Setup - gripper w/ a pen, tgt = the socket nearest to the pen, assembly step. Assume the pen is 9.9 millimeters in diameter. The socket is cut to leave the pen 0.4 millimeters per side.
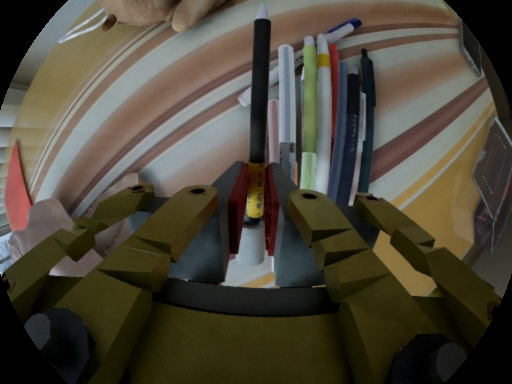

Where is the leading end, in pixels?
[254, 220]
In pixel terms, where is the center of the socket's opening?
[251, 223]
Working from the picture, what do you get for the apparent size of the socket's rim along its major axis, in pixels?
17 px
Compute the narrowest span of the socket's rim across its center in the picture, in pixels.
5 px
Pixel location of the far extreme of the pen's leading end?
[254, 217]
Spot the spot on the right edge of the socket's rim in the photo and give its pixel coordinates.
[259, 223]
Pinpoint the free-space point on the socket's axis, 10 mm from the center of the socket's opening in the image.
[251, 208]
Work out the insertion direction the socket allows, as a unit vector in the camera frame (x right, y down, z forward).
[-0.04, 0.99, 0.17]
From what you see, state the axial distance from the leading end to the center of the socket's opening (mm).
1.3 mm
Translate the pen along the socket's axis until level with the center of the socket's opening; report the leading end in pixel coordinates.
[254, 222]
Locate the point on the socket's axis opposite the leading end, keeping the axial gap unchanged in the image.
[251, 221]
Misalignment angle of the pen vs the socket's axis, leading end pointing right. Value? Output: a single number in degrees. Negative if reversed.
0
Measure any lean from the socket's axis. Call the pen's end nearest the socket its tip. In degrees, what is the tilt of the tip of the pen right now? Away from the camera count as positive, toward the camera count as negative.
+16°
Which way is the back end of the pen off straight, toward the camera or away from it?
Toward the camera, by 16°.
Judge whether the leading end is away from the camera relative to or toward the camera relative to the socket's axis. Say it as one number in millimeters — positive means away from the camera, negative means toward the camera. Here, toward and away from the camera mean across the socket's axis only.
1.7
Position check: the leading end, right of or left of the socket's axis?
Right
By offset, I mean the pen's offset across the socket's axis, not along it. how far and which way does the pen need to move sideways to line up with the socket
2.3 mm left
